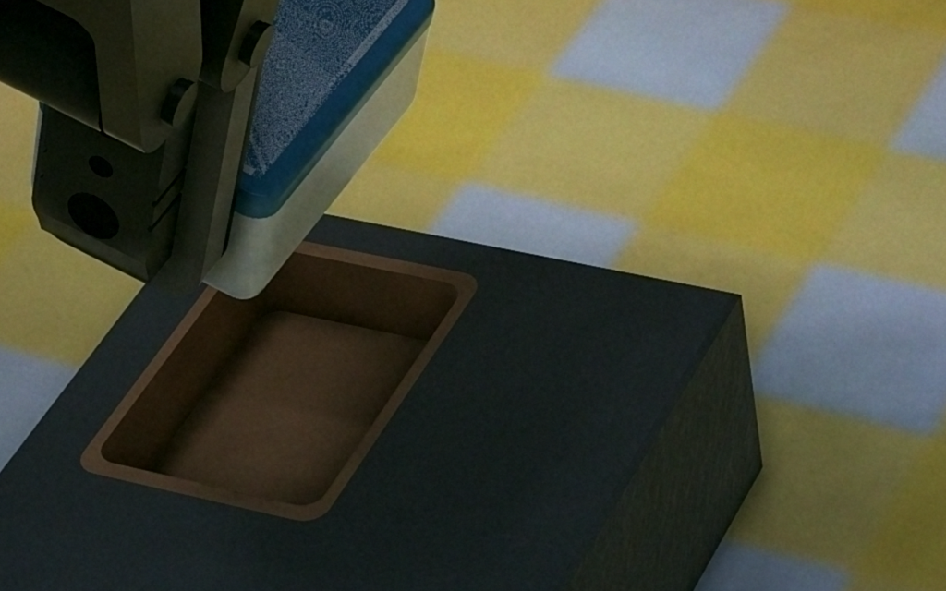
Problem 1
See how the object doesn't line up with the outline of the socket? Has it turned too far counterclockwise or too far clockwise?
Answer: clockwise
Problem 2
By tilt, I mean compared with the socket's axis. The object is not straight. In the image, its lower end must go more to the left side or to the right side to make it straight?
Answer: right
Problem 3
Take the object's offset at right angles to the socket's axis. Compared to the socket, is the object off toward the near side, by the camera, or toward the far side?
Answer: Toward the near side, 3.9 mm.
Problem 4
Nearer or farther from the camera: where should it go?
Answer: farther
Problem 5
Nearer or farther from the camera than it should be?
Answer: nearer
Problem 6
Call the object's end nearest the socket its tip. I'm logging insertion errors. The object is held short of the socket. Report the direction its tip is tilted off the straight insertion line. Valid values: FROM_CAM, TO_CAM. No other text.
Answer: FROM_CAM
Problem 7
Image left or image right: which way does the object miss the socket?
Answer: Image left
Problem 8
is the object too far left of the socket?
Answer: yes
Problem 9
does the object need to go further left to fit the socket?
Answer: no
